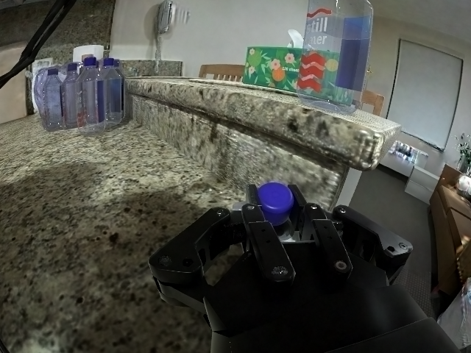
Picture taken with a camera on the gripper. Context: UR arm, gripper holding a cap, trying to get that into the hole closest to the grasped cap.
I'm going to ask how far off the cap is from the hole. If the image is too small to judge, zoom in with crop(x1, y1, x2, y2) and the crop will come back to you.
crop(230, 160, 330, 260)
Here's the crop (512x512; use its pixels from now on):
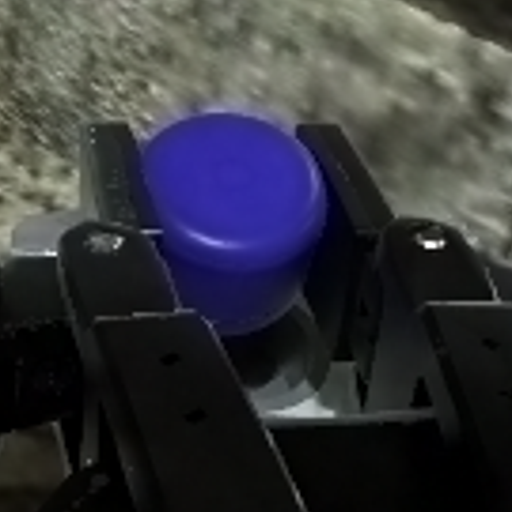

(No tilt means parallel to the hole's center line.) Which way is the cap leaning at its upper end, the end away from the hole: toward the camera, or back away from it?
Toward the camera

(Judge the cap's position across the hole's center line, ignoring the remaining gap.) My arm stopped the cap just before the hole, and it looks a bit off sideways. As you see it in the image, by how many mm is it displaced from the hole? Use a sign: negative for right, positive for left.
+5.6 mm

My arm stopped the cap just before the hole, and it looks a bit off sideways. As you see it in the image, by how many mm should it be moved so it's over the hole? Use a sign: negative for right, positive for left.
-5.6 mm

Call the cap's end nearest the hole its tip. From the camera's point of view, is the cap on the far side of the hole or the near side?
The near side

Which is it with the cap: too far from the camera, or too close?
Too close to the camera, 3.5 mm.
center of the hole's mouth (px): [226, 339]
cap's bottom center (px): [213, 258]
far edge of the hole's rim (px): [239, 288]
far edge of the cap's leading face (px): [232, 190]
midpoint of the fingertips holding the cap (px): [205, 181]
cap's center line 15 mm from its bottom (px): [227, 199]
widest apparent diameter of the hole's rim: 178 px
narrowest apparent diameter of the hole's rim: 110 px
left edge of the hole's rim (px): [140, 315]
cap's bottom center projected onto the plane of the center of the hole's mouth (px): [190, 342]
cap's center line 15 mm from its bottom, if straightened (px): [234, 178]
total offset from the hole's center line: 6.7 mm
